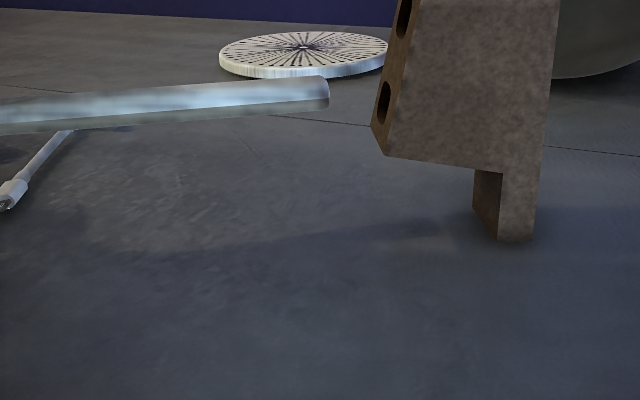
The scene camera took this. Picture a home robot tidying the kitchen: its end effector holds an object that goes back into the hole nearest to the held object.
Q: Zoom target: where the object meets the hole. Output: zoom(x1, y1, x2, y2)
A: zoom(220, 10, 440, 230)
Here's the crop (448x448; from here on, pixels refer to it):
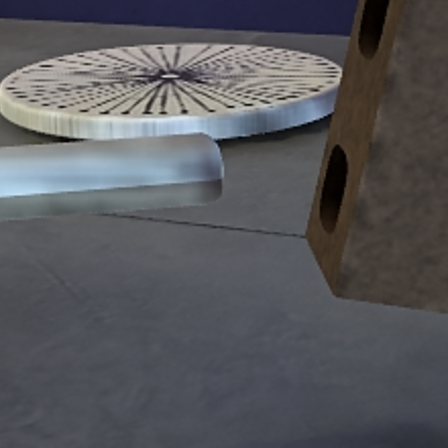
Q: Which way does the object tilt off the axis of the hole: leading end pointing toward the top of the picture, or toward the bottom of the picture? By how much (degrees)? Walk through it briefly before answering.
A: Leading end at (216, 167)
20 mm back along its center line: (73, 182)
If it were straight, that would be at (73, 144)
The difference has a component of 37.0 px toward the bottom of the picture
At about 7.43 px/mm, that's 37.0 / 7.43 = 5.0 mm
Its rear end leans asin(5.0 / 20) = 14° that way, so its leading end points toward the top of the picture
Final answer: Up, 14°
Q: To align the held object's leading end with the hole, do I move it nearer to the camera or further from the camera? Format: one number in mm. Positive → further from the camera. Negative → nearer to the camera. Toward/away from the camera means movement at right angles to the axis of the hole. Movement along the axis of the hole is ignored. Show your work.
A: Leading end at (216, 167), hole at (333, 189)
Gap along the axis ≈ 15.6 mm
Pushed straight in, it lands at (325, 184)
Its miss has a component of 8.8 px further from the camera
Scale that way ≈ 1.63 px/mm
Offset = 8.8 / 1.63 = 5.4 mm
Final answer: -5.4
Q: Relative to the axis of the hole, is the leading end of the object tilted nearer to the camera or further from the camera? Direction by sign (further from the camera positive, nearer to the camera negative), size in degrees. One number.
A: +5
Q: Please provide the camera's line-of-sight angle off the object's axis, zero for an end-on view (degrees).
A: 77°
